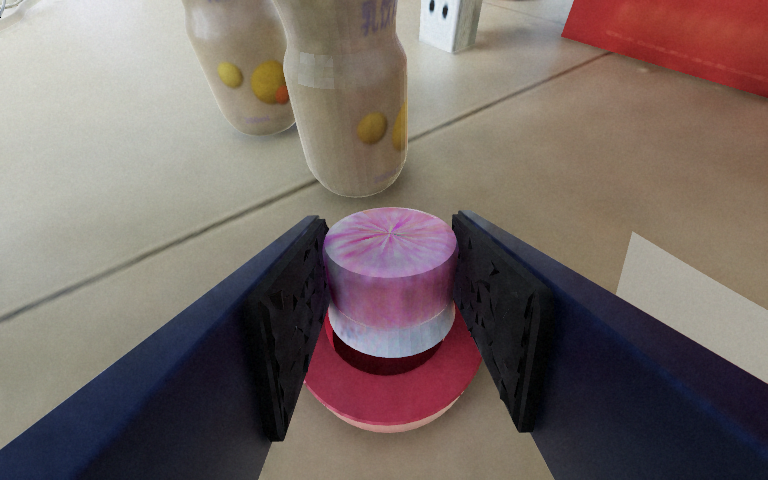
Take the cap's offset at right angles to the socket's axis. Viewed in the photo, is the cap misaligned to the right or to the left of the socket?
Right
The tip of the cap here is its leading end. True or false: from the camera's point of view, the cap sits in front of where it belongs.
True
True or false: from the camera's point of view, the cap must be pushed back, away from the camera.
True
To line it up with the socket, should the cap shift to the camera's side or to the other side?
the other side
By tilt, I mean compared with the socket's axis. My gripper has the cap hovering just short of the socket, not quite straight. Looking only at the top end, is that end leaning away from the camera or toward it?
Away from the camera.
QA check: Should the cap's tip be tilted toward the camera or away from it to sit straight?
The tip should be tilted 19° away from the camera.
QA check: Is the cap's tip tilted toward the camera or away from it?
The tip is tilted 19° toward the camera.
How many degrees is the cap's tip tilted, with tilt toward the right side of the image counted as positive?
-2°
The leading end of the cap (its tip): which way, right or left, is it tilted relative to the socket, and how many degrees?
Left, 2°
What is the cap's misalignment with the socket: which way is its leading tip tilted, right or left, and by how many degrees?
Left, 2 degrees
